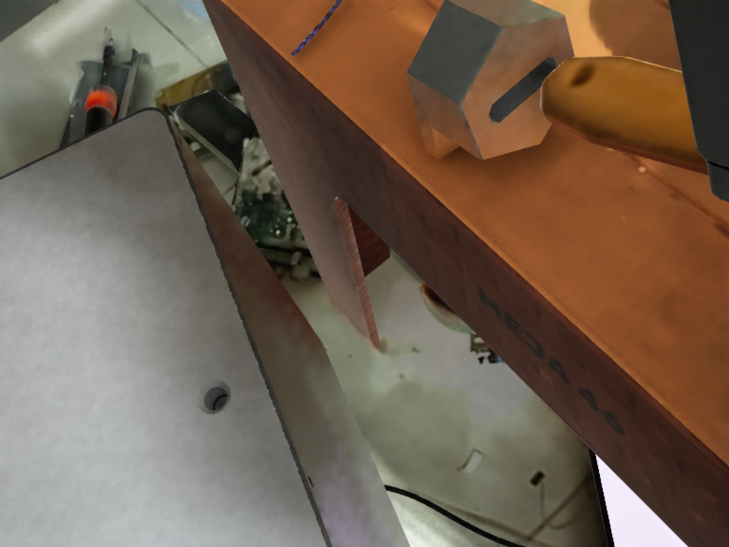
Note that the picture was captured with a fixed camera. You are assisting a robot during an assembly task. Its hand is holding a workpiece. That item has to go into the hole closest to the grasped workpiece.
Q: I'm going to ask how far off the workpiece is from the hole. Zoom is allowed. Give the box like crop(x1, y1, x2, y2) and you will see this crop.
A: crop(389, 0, 729, 340)
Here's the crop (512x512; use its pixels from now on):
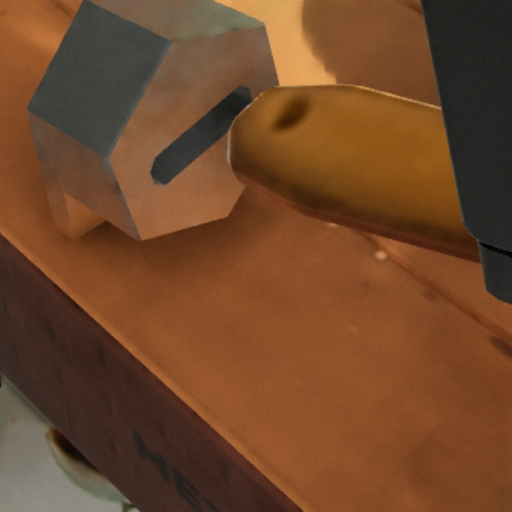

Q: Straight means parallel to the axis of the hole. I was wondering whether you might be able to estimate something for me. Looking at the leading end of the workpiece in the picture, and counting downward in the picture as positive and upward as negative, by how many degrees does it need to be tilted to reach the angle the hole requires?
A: -8°

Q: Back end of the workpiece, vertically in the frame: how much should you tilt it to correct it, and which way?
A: 8°, down

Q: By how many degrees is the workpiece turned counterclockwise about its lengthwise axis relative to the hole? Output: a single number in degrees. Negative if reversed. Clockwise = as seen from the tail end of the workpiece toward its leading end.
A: 9

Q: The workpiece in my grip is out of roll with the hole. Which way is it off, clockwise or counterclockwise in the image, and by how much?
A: Counterclockwise, by 9°.

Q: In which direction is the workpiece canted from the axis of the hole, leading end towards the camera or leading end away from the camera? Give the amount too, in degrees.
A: 4° towards

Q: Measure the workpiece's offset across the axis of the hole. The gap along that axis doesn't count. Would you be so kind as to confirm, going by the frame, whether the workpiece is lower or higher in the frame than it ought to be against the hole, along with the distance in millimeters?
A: Higher, 6.2 mm
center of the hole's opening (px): (201, 136)
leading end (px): (240, 119)
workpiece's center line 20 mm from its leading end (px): (325, 146)
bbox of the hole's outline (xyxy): [151, 85, 251, 185]
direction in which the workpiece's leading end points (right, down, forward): [-0.64, -0.41, 0.65]

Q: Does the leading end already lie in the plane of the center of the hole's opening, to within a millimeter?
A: no
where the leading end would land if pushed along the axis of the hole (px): (217, 107)
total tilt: 9°
